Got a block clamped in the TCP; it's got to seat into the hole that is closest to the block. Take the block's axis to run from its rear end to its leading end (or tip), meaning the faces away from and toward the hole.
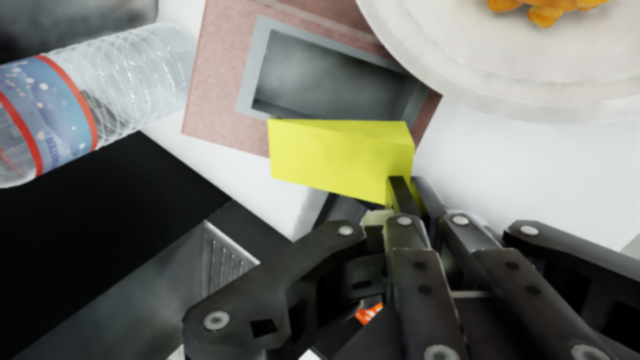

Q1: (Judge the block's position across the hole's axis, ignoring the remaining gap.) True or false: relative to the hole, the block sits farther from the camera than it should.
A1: True
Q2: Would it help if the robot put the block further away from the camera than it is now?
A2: No
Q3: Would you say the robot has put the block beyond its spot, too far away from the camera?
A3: Yes
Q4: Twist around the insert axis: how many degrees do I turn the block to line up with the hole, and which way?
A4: 18.0°, clockwise
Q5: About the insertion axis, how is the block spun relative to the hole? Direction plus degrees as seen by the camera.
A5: CCW 18.0°
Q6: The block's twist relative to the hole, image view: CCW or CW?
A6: CCW
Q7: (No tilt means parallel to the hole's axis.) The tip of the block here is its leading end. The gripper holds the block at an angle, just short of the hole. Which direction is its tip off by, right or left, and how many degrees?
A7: Right, 3.1 degrees
